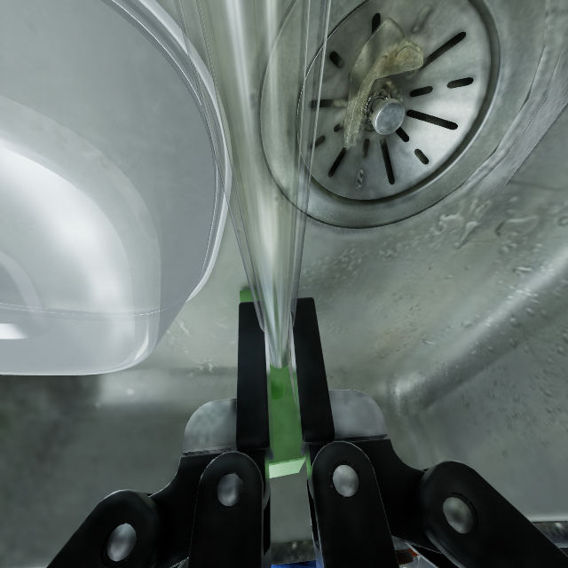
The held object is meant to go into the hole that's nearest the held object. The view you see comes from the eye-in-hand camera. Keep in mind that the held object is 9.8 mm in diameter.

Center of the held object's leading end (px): (279,357)
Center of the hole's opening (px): (275,389)
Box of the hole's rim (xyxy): [265, 379, 285, 399]
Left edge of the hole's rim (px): (265,389)
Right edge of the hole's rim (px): (285,389)
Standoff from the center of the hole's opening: 34.0 mm
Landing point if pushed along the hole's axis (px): (278,386)

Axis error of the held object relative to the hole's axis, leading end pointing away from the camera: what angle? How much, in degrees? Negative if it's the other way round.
15

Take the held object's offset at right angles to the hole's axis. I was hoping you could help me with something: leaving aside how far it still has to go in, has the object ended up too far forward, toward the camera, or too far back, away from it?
back

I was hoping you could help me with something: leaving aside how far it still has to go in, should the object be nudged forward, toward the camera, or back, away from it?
forward

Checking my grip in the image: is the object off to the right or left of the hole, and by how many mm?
Right, 1.5 mm

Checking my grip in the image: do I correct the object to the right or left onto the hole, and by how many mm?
Left, 1.5 mm
